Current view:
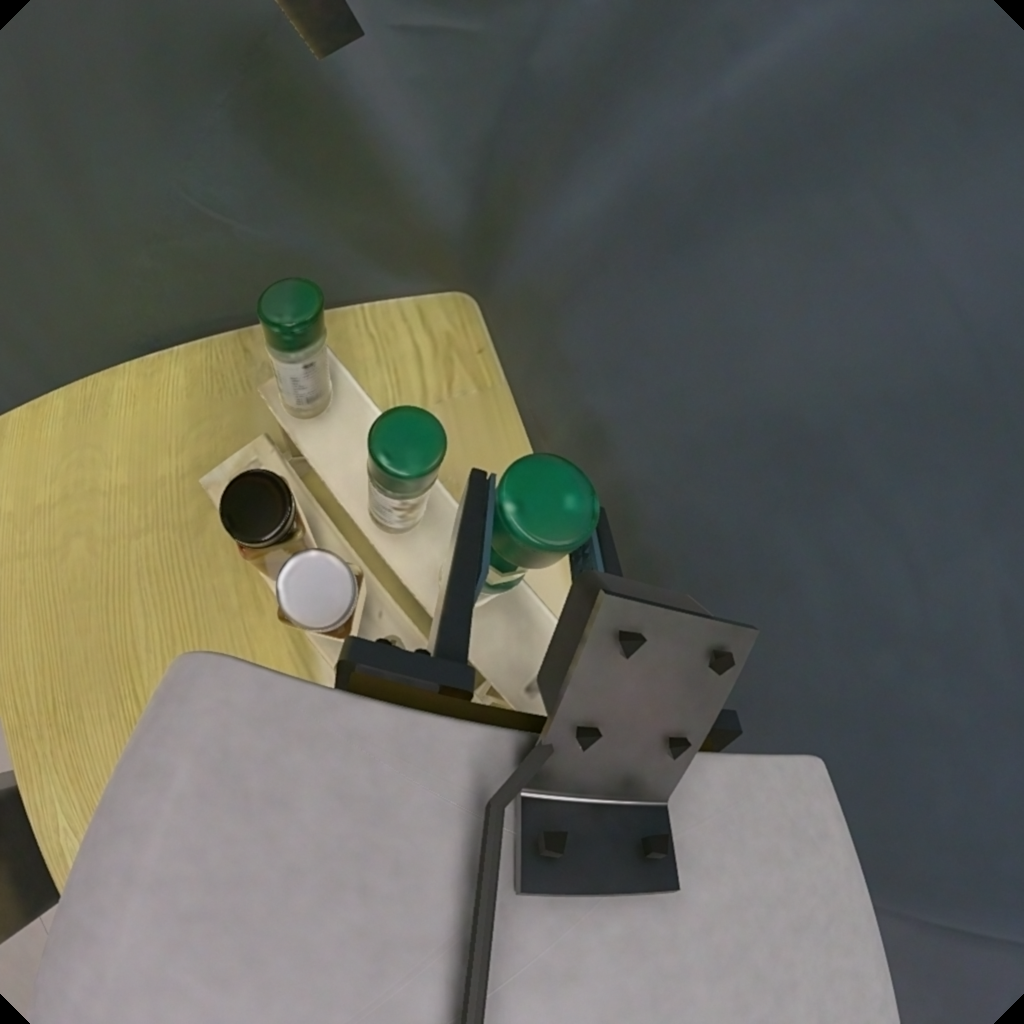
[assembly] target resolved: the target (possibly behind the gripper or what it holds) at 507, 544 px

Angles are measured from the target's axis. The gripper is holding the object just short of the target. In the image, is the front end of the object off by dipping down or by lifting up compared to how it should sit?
down
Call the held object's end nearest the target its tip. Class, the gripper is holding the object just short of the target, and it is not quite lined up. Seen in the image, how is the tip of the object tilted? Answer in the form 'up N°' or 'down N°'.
down 5°
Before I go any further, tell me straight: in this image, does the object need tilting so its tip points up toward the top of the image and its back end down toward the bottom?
Yes
